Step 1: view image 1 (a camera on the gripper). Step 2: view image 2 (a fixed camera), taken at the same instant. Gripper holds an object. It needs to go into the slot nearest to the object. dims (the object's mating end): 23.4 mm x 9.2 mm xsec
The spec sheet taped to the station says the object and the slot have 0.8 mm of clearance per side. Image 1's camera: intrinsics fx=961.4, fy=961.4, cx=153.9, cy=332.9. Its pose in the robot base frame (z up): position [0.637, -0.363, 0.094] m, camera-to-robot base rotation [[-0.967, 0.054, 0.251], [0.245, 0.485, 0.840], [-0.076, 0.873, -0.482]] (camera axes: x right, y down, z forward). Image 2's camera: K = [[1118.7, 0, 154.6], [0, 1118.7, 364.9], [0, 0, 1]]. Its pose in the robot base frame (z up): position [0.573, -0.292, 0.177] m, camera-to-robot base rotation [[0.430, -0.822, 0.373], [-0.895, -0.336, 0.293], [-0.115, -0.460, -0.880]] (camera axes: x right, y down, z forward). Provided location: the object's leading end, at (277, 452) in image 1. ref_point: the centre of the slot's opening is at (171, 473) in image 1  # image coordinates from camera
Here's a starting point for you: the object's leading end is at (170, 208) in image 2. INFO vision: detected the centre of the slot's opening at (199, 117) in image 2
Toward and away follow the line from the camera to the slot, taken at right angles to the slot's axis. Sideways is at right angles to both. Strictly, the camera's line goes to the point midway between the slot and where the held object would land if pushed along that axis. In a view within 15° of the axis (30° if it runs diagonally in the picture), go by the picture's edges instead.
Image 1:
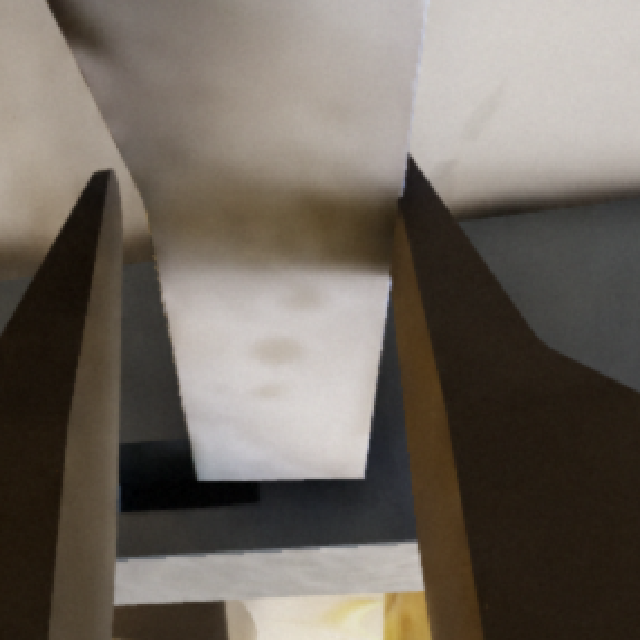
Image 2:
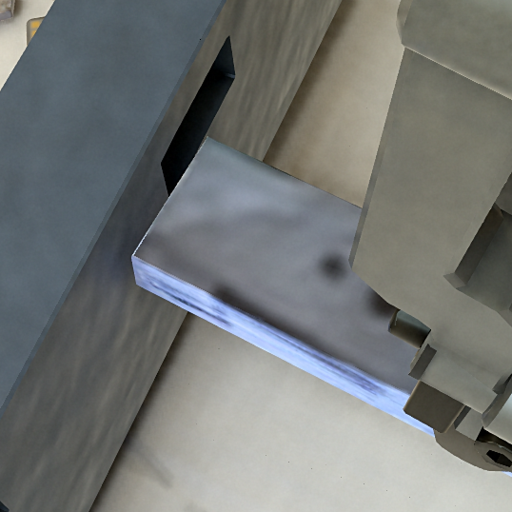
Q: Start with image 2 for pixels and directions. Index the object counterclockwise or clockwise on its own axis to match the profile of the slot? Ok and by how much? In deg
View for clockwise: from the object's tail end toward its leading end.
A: Counterclockwise, 1 degree
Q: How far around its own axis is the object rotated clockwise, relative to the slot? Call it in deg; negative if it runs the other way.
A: +1
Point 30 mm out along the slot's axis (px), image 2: (389, 173)
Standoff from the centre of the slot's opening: 2.2 mm
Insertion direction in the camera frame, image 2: [-0.90, -0.34, 0.29]
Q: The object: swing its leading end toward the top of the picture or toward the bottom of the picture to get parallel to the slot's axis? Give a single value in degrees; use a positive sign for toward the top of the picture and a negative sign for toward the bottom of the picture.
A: -6
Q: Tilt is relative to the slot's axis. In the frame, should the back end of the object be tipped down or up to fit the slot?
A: up
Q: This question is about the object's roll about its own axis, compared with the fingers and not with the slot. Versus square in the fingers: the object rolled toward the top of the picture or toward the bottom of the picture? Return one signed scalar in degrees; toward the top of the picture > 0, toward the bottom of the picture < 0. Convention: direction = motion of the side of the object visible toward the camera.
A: +1
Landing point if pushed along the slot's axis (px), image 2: (157, 204)
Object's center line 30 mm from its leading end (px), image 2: (354, 293)
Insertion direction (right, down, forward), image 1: [0.25, 0.48, 0.84]
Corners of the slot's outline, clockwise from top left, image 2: (229, 31), (235, 77), (170, 202), (160, 162)
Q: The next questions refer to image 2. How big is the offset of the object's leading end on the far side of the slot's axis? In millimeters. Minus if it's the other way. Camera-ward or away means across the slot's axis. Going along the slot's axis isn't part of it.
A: -6.9
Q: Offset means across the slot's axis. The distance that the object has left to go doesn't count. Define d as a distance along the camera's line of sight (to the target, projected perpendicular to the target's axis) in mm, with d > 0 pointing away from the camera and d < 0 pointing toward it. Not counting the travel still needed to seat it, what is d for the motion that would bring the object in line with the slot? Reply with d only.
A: 6.9
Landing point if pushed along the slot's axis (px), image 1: (279, 458)
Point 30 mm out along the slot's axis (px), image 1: (113, 382)
